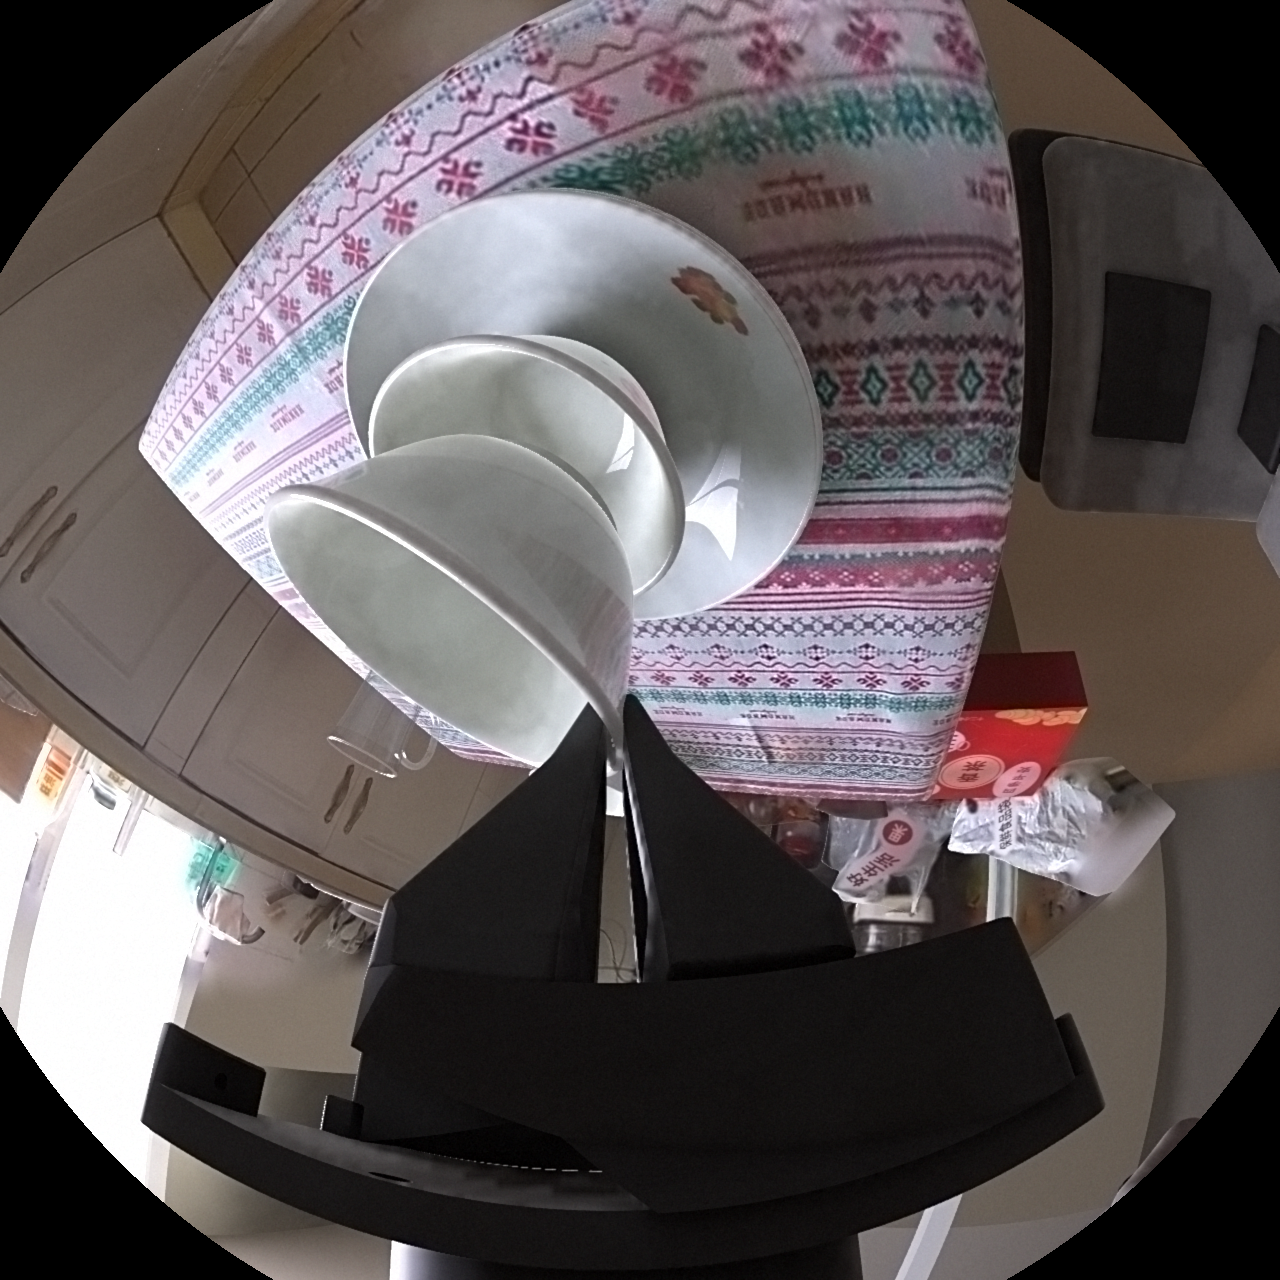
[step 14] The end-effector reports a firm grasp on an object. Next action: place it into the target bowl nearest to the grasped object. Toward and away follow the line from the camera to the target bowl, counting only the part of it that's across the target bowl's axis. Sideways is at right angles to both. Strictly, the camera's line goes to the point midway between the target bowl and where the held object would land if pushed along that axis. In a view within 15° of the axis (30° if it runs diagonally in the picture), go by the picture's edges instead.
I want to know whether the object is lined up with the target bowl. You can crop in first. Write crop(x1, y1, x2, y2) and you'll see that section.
crop(220, 60, 950, 790)
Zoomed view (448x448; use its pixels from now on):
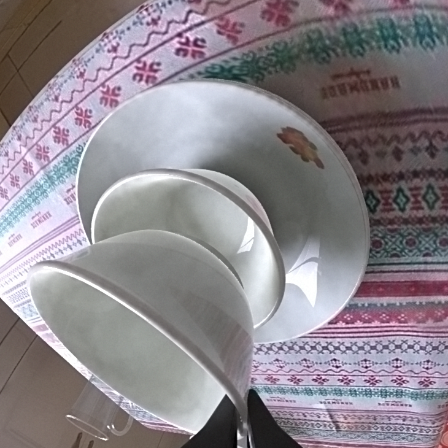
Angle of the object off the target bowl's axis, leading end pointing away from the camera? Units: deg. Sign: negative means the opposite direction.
-6.8
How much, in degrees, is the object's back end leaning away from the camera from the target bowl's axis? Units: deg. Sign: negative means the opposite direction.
6.8
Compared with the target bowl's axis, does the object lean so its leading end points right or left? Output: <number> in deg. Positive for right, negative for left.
7.0
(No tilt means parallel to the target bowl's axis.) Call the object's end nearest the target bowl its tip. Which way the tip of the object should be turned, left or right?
It should be turned to the left.
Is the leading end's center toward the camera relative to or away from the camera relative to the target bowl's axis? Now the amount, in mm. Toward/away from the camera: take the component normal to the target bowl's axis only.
toward, 8 mm
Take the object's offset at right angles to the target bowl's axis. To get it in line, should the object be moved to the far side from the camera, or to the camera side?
To the far side from the camera, 8 mm.
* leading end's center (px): (193, 279)
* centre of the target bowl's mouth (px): (177, 269)
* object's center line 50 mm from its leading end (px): (131, 362)
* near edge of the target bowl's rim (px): (223, 195)
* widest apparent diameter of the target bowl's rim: 196 px
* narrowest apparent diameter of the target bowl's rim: 140 px
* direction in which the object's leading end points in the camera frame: [0.41, -0.77, 0.49]
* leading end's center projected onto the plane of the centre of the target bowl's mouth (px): (199, 270)
